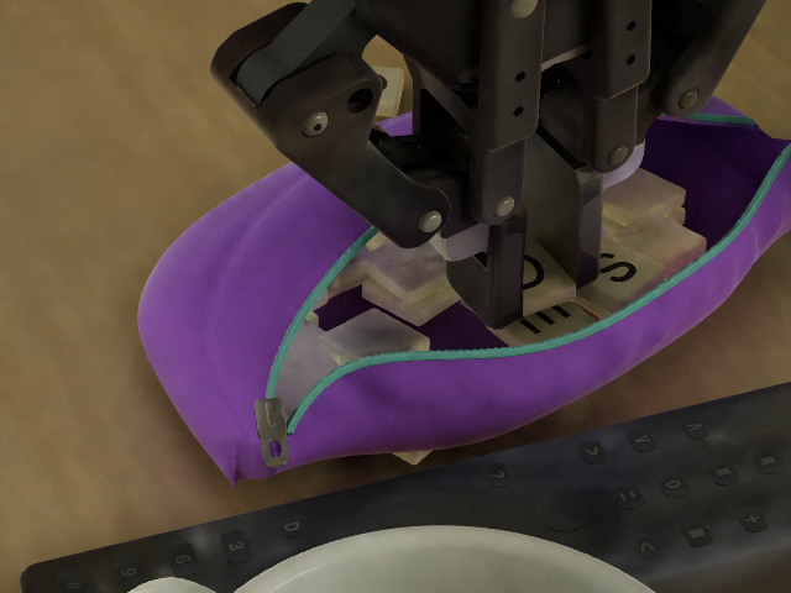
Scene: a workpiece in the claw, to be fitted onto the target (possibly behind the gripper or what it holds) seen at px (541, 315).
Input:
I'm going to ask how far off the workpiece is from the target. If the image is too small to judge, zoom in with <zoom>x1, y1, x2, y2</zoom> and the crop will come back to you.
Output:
<zoom>390, 120, 680, 410</zoom>
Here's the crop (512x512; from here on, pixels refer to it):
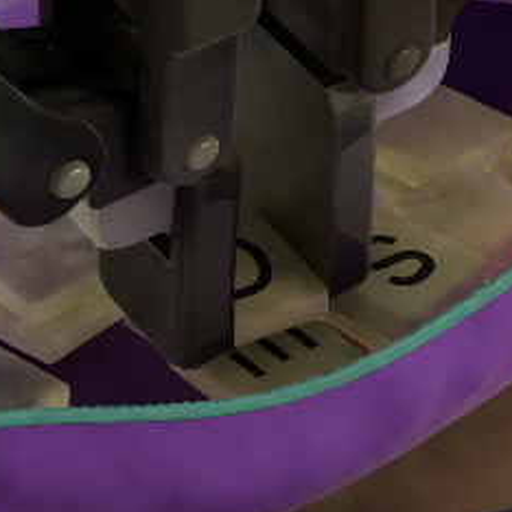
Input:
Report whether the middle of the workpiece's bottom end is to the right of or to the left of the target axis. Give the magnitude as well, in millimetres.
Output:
Left, 4.8 mm
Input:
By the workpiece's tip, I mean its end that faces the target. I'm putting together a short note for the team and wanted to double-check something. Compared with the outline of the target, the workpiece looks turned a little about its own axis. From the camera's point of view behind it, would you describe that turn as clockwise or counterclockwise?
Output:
Clockwise
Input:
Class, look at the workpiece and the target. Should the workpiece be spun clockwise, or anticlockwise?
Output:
anticlockwise
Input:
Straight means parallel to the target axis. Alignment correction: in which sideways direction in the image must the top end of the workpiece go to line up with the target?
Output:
Right
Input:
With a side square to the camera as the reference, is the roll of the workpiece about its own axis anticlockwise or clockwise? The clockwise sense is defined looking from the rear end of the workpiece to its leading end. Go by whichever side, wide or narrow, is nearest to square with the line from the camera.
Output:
Anticlockwise
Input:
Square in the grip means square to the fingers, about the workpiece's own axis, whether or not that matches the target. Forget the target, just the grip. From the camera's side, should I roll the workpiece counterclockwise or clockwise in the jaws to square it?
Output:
counterclockwise
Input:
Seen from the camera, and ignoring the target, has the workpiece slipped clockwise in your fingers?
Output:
Yes
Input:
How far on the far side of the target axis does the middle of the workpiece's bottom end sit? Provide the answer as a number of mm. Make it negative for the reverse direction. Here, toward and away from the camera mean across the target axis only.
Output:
5.7
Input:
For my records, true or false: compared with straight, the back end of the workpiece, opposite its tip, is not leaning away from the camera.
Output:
True
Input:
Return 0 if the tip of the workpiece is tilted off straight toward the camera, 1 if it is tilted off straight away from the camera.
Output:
1
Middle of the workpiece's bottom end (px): x=234, y=290
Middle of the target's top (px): x=268, y=345
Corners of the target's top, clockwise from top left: x=164, y=337, x=272, y=282, x=372, y=353, x=263, y=411
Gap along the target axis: 4.1 mm
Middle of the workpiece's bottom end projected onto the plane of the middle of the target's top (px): x=233, y=315
